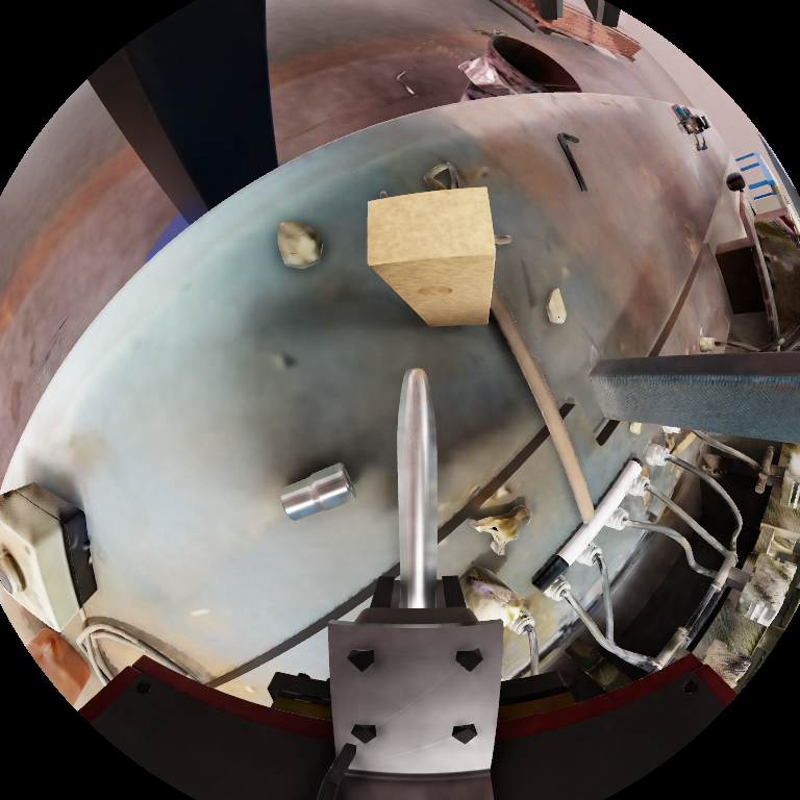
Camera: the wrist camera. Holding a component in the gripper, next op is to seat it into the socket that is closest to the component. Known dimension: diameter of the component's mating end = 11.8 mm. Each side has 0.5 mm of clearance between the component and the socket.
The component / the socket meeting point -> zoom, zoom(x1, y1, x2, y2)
zoom(260, 220, 550, 510)
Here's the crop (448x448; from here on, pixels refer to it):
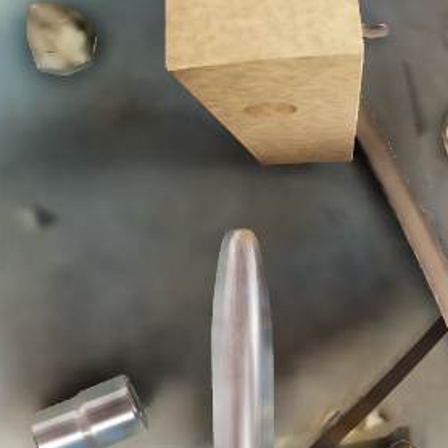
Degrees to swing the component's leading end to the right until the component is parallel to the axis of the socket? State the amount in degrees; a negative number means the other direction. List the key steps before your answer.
Leading end at (239, 230)
50 mm back along its center line: (242, 437)
If it were straight, that would be at (243, 430)
The difference has a component of 0.6 px to the left
At about 4.05 px/mm, that's 0.6 / 4.05 = 0.1 mm
Its back end leans asin(0.1 / 50) = 0° that way
Final answer: 0
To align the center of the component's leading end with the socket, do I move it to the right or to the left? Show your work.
Leading end at (239, 230), socket at (270, 110)
Gap along the axis ≈ 28.6 mm
Pushed straight in, it lands at (236, 114)
Its miss has a component of 34.2 px to the left
Scale that way ≈ 4.16 px/mm
Offset = 34.2 / 4.16 = 8.2 mm
Final answer: right
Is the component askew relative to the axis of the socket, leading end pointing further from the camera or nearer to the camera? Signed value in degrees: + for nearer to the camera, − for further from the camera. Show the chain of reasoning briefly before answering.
If it were straight, the component would be seen about 88° from end-on
It's seen about 82° from end-on
Its back end leans 88 - 82 = 6° nearer to the camera, so its leading end points further from the camera
Final answer: -6
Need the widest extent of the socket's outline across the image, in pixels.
54 px
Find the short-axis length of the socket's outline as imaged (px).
15 px
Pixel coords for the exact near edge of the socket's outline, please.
(270, 102)
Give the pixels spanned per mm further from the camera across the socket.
1.2
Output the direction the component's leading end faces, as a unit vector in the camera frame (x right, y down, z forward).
[-0.01, -1.00, 0.04]
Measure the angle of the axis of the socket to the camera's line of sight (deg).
73°
